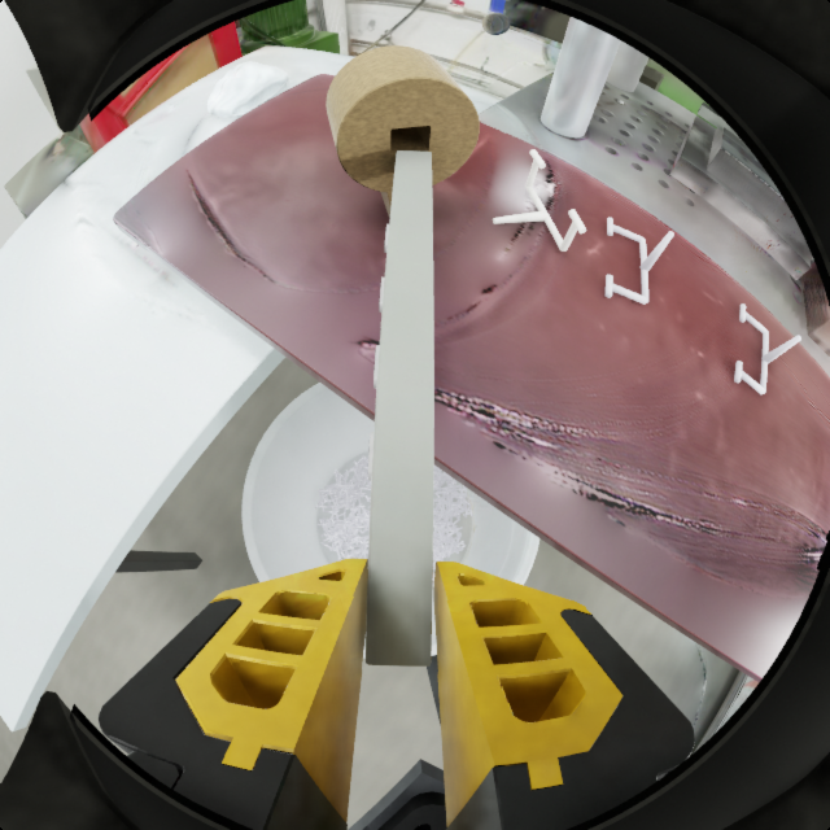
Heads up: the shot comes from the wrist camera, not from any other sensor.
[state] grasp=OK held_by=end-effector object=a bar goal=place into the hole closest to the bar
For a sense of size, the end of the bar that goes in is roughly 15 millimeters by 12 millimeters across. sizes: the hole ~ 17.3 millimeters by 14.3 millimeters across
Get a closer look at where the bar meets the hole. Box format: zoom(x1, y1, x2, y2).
zoom(340, 90, 480, 230)
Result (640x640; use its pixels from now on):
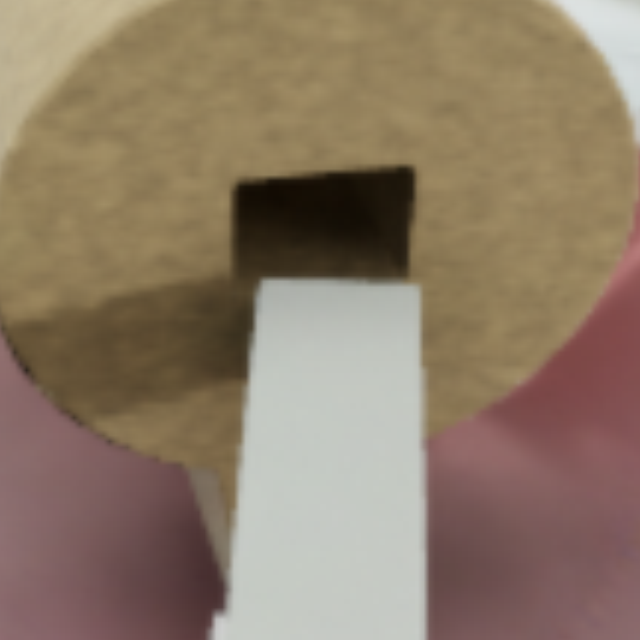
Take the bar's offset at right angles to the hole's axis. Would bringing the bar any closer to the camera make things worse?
No
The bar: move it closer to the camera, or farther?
Closer
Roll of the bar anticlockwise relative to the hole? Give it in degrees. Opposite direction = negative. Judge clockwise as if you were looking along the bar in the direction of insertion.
0
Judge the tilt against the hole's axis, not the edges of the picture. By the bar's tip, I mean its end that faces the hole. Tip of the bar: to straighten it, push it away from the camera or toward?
Toward
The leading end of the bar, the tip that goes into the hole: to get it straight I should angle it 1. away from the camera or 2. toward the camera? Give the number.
2
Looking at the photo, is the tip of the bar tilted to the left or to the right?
To the right.
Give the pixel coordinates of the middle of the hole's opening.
(323, 233)
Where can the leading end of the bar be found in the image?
(337, 328)
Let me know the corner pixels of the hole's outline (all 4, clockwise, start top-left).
(232, 182), (417, 165), (406, 282), (232, 301)
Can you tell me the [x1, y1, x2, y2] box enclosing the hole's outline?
[232, 165, 417, 301]
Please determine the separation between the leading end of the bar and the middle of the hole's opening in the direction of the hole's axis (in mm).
5.2
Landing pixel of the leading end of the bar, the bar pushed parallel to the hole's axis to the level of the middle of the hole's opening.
(324, 300)
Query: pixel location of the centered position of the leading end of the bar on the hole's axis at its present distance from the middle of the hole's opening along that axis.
(336, 260)
